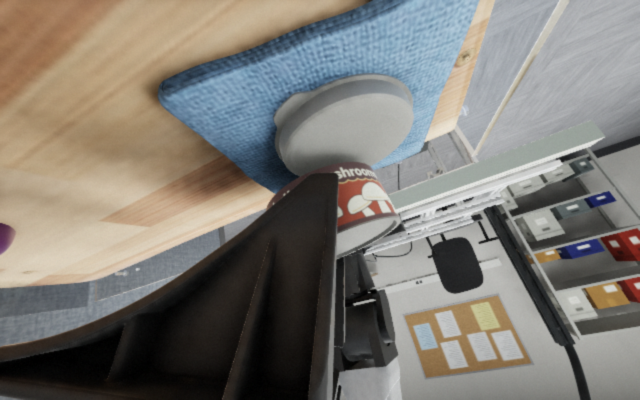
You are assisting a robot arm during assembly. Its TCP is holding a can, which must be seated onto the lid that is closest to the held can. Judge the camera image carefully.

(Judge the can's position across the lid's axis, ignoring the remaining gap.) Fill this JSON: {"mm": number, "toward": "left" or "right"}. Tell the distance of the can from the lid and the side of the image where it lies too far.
{"mm": 20.9, "toward": "left"}
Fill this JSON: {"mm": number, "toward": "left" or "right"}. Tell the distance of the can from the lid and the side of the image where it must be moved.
{"mm": 20.9, "toward": "right"}
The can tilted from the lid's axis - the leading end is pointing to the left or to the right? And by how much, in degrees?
7° left
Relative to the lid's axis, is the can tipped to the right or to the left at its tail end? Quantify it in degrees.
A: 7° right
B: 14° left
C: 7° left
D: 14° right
A
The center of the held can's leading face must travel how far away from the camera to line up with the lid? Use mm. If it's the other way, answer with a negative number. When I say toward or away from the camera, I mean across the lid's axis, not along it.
-26.4
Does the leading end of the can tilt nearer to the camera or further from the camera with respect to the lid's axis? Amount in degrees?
2° further
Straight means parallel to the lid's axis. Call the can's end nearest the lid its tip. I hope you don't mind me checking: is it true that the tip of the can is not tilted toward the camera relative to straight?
Yes
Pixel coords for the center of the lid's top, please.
[348, 148]
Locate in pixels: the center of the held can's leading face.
[321, 198]
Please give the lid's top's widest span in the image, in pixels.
139
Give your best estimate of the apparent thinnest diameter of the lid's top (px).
72
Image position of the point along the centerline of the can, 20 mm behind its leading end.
[335, 229]
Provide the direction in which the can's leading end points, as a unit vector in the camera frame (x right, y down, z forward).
[-0.36, -0.85, 0.39]
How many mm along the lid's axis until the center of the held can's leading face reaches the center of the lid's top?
10.2 mm
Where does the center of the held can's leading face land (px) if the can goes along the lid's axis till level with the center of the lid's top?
[317, 182]
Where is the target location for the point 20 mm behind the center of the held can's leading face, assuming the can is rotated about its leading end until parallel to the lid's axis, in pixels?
[331, 231]
